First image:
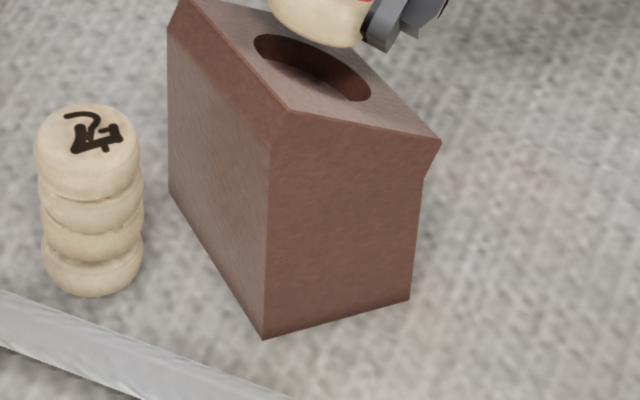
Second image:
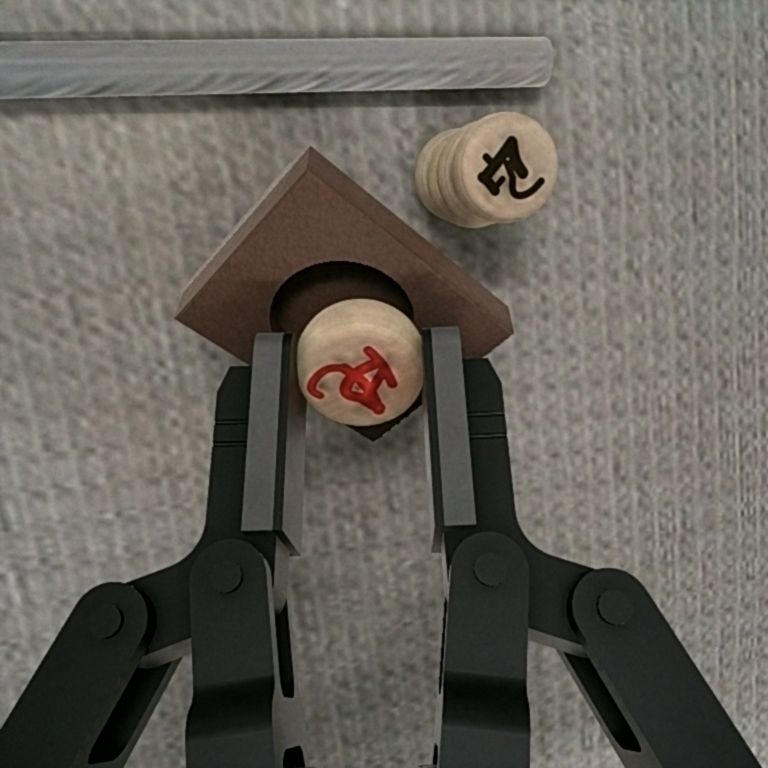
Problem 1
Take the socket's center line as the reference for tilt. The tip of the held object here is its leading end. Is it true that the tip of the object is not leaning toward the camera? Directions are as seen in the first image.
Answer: Yes
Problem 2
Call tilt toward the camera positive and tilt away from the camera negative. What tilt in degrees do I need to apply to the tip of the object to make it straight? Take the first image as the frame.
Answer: +5°
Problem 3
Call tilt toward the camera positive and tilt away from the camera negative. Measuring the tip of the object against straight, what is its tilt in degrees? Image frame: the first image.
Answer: -5°
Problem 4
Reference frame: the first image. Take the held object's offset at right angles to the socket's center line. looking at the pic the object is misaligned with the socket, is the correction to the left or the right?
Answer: to the right
